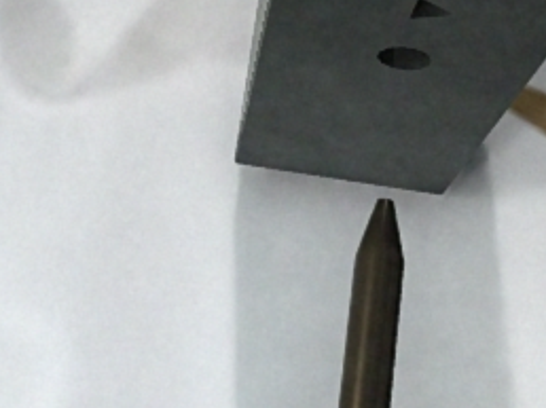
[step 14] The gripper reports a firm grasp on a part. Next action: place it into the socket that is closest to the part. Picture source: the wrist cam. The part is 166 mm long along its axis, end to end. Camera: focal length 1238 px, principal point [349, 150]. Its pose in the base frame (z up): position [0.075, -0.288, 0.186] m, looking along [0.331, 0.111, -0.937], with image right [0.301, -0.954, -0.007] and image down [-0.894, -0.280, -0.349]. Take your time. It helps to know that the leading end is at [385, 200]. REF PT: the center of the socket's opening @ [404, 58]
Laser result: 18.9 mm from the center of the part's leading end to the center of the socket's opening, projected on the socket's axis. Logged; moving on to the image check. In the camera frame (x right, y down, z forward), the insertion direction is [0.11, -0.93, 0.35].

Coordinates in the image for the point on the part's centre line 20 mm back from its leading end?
[367, 376]
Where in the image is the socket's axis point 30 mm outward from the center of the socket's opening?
[379, 300]
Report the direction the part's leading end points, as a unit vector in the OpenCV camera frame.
[0.11, -0.95, 0.30]
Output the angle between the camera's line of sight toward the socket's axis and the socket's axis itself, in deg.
65°
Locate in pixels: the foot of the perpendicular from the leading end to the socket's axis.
[389, 206]
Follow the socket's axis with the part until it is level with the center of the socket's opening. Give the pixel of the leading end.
[400, 50]
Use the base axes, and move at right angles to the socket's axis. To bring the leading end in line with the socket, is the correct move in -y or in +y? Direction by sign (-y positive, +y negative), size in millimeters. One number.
0.5
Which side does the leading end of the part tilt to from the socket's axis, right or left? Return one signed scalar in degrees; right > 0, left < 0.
0
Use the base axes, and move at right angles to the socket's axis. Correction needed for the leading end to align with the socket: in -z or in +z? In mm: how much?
-z, 2.2 mm
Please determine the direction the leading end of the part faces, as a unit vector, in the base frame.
[0.98, 0.20, 0.05]
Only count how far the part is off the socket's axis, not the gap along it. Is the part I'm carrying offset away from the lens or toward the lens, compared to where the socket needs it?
It's offset toward the lens.
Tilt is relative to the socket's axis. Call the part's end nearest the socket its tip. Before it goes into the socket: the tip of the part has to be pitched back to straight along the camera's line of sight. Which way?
Away from the lens
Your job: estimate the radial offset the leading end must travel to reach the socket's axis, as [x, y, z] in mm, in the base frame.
[0.1, -0.5, -2.2]
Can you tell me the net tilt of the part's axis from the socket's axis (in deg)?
3°
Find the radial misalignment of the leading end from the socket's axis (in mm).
2.2 mm
